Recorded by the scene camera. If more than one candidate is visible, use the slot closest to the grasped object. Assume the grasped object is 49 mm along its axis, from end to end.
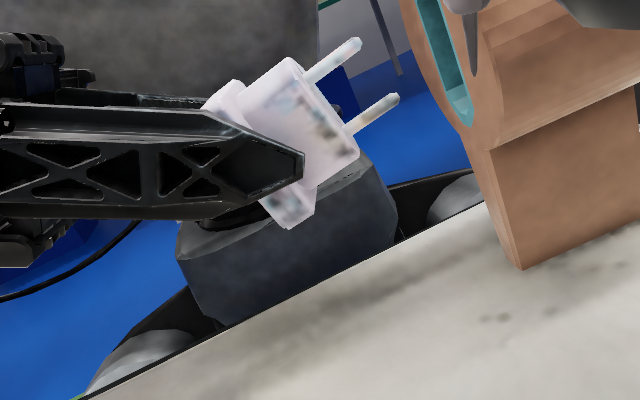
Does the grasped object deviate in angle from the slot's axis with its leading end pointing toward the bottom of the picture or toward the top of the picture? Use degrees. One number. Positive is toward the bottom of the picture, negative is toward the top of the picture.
-11
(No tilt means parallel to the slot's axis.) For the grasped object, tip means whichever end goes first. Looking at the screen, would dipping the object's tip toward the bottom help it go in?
Yes
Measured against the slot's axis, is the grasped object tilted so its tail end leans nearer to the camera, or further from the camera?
further
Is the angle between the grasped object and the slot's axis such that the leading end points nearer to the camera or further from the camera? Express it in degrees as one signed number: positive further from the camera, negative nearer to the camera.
-15
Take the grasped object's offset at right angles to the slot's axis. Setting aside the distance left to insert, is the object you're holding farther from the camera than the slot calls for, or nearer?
Farther
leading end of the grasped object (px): [380, 68]
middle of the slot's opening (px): [442, 50]
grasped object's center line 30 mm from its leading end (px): [295, 129]
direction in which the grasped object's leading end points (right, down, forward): [0.80, -0.52, -0.30]
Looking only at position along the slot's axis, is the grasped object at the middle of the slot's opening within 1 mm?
no
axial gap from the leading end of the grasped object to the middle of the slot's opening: 15.1 mm
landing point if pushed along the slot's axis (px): [429, 45]
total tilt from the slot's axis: 18 degrees
